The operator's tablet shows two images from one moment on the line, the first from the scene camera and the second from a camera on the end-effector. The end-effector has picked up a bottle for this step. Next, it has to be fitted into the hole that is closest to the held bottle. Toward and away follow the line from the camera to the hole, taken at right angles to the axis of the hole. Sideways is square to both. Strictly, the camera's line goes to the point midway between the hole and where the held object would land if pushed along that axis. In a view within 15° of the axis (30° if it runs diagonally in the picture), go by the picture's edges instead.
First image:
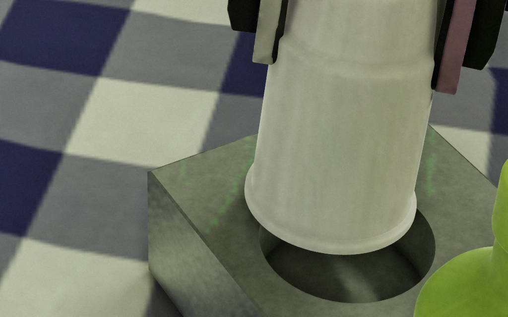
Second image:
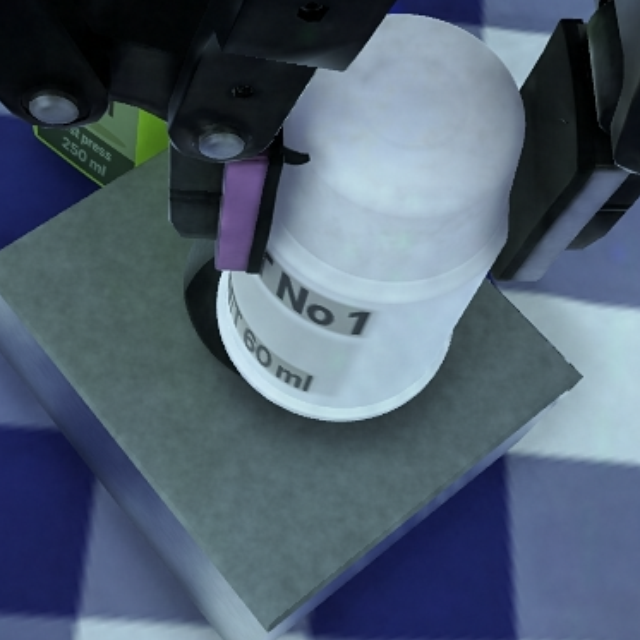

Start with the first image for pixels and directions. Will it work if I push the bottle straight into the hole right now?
No. Tilt the bottle's tail end 2 deg left and 4 deg toward the camera, pivoting on its leading end. Move the bottle 5.6 mm right and 7.5 mm toward the camera. Then push it straight in.
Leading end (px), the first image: (329, 198)
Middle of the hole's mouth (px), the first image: (347, 237)
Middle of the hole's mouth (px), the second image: (298, 287)
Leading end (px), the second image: (333, 309)
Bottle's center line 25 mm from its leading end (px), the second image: (355, 252)
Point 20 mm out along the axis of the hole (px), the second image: (315, 235)
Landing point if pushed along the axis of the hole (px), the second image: (328, 323)
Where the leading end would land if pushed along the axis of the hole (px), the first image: (327, 215)
